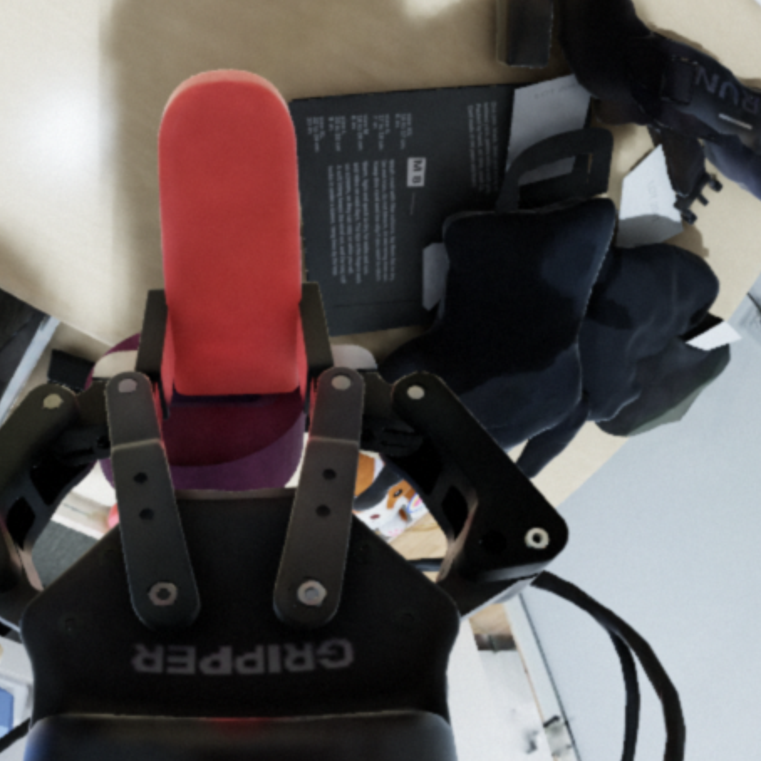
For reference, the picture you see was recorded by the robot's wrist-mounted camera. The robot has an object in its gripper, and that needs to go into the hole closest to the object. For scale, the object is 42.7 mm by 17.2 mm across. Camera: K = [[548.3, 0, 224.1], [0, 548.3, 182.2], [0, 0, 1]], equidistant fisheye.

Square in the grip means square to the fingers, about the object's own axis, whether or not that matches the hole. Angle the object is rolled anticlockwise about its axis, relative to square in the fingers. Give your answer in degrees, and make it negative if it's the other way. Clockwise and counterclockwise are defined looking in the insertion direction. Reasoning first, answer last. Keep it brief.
Across its leading end, its midline runs from (175, 377) to (297, 374)
Square in the fingers, that would run from (175, 377) to (297, 374)
So it's rolled about 0°
Final answer: 0
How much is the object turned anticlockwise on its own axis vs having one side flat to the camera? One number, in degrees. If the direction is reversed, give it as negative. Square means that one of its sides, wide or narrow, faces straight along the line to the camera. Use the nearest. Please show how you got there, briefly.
Across its leading end, its midline runs from (175, 377) to (297, 374)
Square to the camera, that would run from (175, 377) to (297, 373)
So it's rolled about 0°
Final answer: 0
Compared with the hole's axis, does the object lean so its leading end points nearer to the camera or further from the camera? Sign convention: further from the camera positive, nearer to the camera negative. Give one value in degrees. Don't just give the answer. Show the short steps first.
Leading end at (236, 376)
50 mm back along its center line: (232, 262)
If it were straight, that would be at (233, 249)
The difference has a component of 11.3 px nearer to the camera
At about 1.56 px/mm, that's 11.3 / 1.56 = 7.2 mm
Its tail end leans asin(7.2 / 50) = 8° that way, so its leading end points further from the camera
Final answer: 8
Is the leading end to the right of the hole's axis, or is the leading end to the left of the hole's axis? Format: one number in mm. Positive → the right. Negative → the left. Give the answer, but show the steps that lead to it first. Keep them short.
Leading end at (236, 376), hole at (195, 381)
Gap along the axis ≈ 1.7 mm
Pushed straight in, it lands at (236, 380)
Its miss has a component of 41.4 px to the right
Scale that way ≈ 2.86 px/mm
Offset = 41.4 / 2.86 = 14.5 mm
Final answer: 14.5
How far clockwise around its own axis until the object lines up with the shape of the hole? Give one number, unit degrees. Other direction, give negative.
0
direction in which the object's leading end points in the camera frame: [0.03, 0.88, 0.47]
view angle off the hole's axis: 50°
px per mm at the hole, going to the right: 2.9
